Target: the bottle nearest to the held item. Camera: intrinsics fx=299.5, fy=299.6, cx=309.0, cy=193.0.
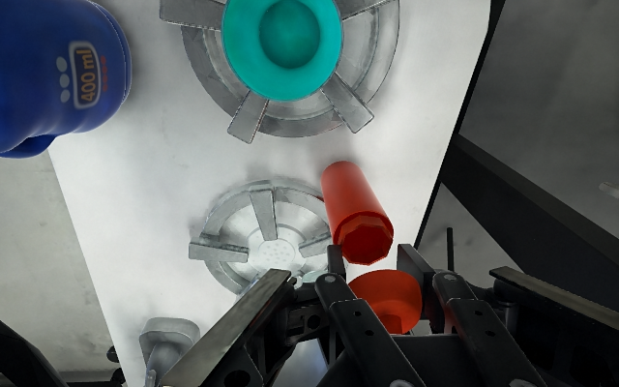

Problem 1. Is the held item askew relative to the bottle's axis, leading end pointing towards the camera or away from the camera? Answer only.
Towards
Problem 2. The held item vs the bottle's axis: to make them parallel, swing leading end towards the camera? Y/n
No
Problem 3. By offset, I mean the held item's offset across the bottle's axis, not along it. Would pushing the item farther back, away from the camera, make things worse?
Yes
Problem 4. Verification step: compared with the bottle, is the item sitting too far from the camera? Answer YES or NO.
YES
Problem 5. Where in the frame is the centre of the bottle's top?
(365, 245)
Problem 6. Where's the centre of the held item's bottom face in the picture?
(380, 294)
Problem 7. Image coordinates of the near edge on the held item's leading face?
(372, 270)
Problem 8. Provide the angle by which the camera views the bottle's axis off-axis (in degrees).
40°
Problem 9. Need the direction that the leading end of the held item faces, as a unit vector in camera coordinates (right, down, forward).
[-0.01, -0.57, 0.82]
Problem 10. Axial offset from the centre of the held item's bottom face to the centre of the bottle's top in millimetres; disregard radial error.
31.1 mm
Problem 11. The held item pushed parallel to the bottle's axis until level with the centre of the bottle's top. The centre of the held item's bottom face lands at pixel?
(367, 250)
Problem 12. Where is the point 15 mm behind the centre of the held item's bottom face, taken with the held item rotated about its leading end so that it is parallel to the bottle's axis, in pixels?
(388, 323)
